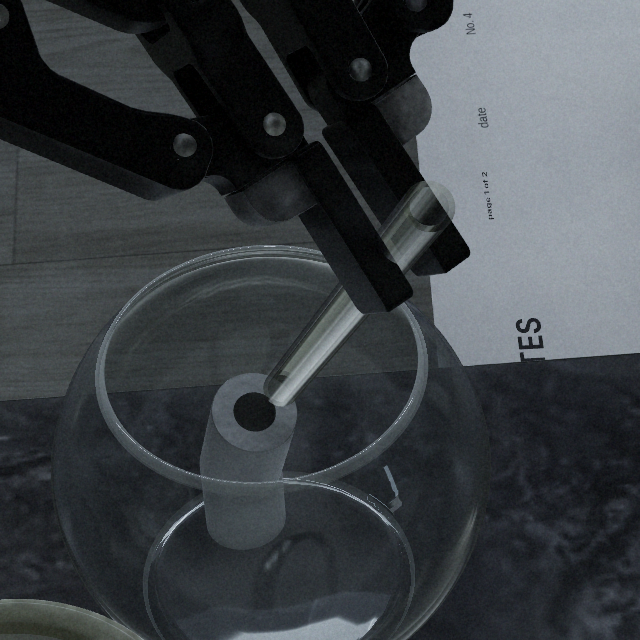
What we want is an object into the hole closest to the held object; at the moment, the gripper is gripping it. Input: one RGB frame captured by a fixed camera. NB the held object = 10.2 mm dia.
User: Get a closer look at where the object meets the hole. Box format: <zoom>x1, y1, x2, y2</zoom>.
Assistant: <zoom>160, 280, 340, 460</zoom>
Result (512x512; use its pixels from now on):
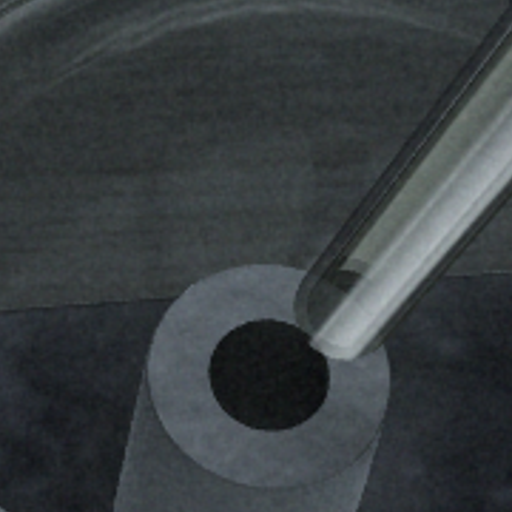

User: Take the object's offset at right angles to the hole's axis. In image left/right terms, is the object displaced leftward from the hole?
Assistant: No

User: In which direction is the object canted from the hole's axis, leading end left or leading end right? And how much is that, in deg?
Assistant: 5 degrees left

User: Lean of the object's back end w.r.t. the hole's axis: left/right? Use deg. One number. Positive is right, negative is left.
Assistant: +5

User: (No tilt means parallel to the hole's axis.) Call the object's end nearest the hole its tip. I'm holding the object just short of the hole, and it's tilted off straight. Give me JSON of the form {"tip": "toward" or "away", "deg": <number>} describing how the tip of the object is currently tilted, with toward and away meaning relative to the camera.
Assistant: {"tip": "away", "deg": 13}

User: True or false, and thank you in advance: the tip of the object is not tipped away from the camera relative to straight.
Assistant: False

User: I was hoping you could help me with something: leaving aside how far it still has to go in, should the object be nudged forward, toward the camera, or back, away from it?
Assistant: forward

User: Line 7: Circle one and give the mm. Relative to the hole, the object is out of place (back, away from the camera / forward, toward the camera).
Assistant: Back, away from the camera, 5.1 mm

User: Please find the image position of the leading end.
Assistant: (345, 308)

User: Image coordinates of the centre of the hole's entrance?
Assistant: (269, 375)

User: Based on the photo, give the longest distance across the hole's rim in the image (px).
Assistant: 122

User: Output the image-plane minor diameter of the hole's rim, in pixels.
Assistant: 111

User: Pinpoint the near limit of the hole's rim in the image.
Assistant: (254, 429)

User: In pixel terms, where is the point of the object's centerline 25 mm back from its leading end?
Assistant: (380, 264)

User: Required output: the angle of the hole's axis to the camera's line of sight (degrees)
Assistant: 24

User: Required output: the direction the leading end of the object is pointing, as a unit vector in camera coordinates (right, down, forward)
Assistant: [-0.15, 0.20, 0.97]

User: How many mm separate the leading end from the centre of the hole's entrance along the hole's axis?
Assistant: 8.9 mm

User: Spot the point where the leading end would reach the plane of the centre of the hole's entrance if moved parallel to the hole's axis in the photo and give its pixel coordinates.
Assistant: (334, 344)

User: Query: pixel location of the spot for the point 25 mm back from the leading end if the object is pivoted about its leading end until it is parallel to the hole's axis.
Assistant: (375, 202)

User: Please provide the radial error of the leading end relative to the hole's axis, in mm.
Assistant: 7.5
